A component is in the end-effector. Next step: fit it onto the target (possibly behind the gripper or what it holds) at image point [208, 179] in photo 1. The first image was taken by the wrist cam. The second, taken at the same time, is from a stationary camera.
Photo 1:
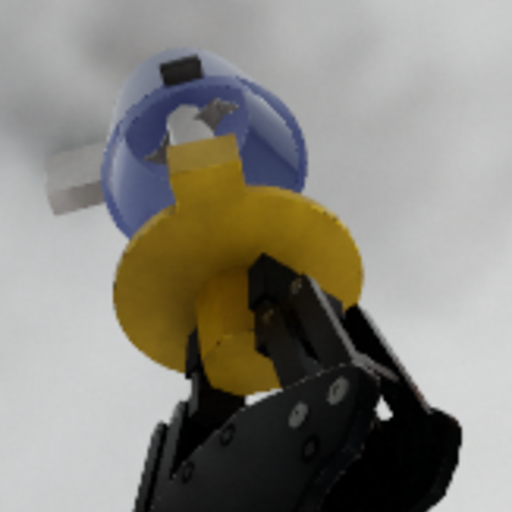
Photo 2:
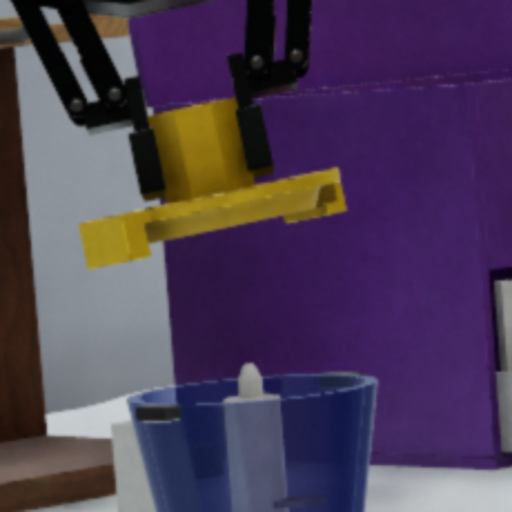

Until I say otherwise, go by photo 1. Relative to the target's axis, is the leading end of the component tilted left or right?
right
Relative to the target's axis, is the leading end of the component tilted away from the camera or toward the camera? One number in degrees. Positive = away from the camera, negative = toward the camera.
-3
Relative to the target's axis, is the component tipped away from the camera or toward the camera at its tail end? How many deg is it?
away, 3°
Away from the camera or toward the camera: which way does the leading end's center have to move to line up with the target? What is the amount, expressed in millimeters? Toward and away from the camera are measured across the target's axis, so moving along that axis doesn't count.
toward, 6.2 mm
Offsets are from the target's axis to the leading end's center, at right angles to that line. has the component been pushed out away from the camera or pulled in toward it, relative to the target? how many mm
pushed out away from the camera, 6.2 mm
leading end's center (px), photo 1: [235, 269]
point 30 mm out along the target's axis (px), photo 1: [227, 229]
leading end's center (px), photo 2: [220, 239]
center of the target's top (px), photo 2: [252, 388]
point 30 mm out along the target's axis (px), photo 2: [243, 278]
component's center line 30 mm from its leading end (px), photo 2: [197, 129]
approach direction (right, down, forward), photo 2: [0.09, 0.99, 0.09]
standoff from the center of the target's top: 41.1 mm
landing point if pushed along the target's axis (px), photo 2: [232, 391]
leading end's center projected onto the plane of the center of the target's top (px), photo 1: [209, 196]
